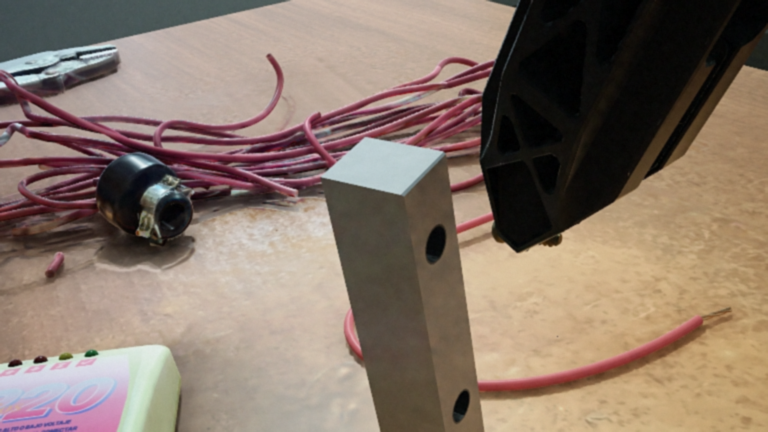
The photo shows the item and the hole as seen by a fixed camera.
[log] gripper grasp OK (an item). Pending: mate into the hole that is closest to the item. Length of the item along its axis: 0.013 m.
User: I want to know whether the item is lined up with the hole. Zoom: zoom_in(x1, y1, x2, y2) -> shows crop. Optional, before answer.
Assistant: zoom_in(370, 90, 600, 320)
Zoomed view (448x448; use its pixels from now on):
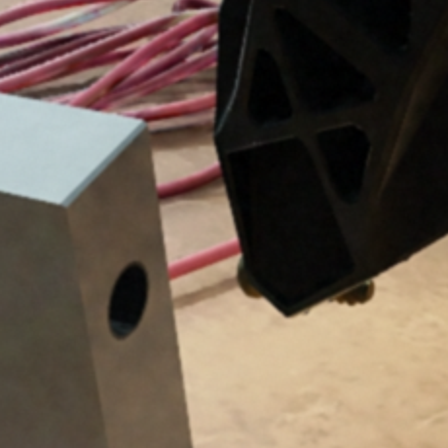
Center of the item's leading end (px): (243, 267)
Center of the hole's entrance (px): (128, 300)
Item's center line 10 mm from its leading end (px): (337, 285)
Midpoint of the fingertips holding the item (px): (295, 287)
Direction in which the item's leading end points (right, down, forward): [-0.82, -0.17, 0.55]
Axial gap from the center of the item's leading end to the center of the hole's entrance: 11.7 mm
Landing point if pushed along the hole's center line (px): (139, 243)
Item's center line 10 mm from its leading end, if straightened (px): (338, 288)
